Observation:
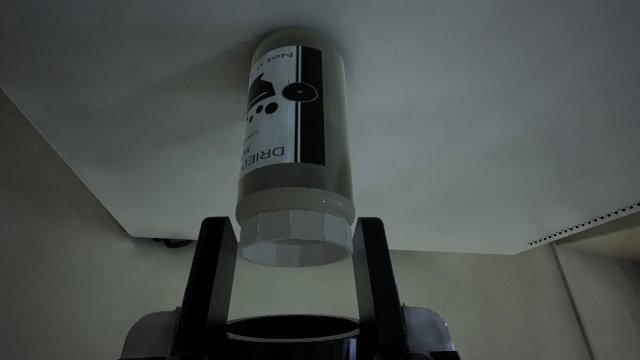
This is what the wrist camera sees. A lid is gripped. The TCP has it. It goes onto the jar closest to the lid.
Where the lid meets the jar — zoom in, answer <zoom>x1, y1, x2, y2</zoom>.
<zoom>170, 120, 410, 360</zoom>
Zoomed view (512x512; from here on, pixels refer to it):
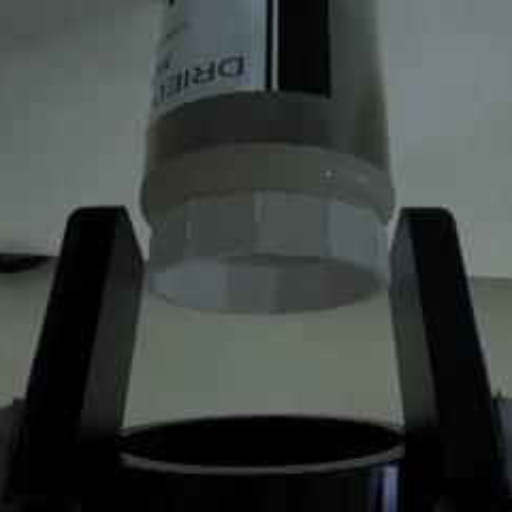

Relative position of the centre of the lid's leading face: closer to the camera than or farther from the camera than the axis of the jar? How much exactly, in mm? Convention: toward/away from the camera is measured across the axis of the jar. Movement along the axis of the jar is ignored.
8.6 mm closer

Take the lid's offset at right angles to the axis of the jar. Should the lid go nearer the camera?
No

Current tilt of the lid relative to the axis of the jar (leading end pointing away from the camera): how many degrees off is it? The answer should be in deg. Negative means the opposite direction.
-12
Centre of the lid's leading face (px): [262, 436]
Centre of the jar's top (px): [267, 288]
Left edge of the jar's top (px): [144, 288]
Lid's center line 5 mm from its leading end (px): [262, 478]
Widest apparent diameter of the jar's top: 245 px
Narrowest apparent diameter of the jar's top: 64 px
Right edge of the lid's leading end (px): [428, 433]
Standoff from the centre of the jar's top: 22.0 mm
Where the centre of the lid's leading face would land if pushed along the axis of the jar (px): [265, 273]
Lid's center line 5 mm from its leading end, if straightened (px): [262, 479]
